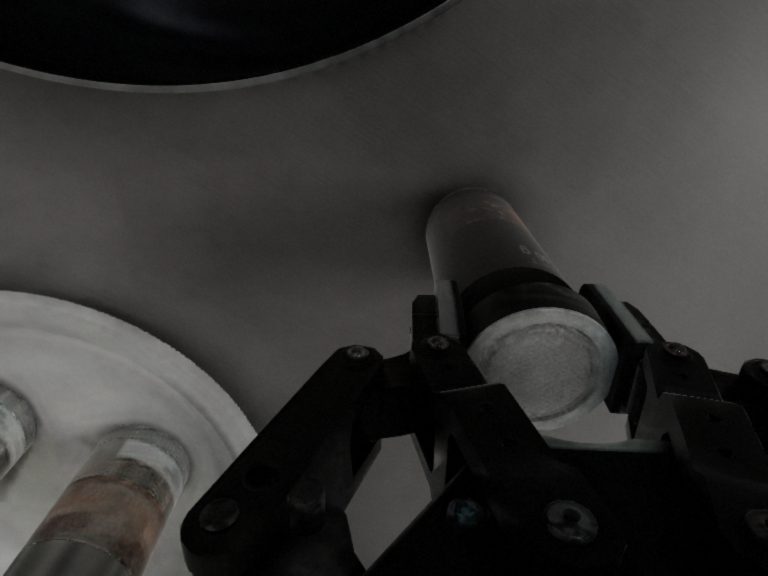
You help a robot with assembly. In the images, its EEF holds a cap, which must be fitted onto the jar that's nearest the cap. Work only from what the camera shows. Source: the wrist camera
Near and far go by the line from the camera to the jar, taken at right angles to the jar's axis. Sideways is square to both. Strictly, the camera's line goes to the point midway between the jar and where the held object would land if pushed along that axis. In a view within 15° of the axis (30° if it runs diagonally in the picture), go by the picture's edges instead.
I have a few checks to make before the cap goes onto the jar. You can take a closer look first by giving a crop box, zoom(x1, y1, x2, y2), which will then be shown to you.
zoom(370, 170, 690, 490)
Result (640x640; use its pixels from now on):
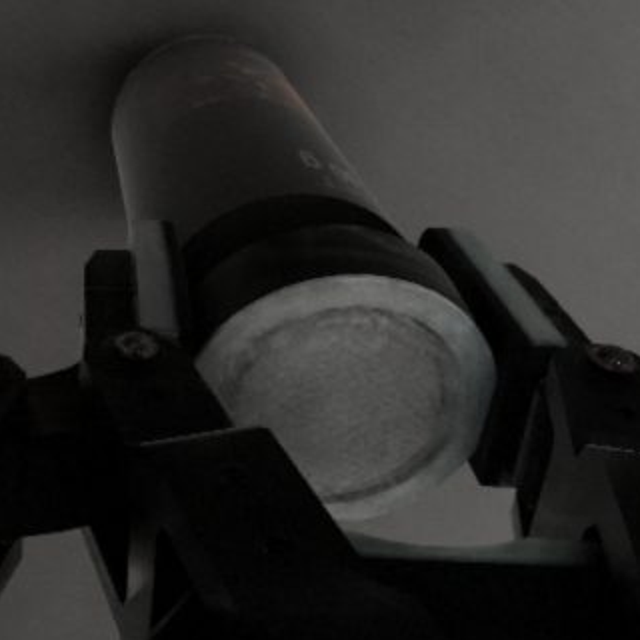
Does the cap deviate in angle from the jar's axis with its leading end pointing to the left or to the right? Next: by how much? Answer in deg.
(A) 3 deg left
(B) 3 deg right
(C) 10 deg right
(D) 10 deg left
B
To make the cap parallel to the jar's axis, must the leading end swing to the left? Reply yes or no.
yes
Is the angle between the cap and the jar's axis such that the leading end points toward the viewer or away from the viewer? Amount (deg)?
toward, 5 deg
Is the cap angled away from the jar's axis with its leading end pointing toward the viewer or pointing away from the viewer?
toward
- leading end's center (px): (315, 351)
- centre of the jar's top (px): (287, 320)
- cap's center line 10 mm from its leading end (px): (331, 397)
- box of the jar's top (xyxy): [150, 194, 426, 434]
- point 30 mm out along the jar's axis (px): (340, 443)
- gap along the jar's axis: 9 mm
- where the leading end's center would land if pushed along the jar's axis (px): (300, 320)
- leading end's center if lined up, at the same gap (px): (301, 352)
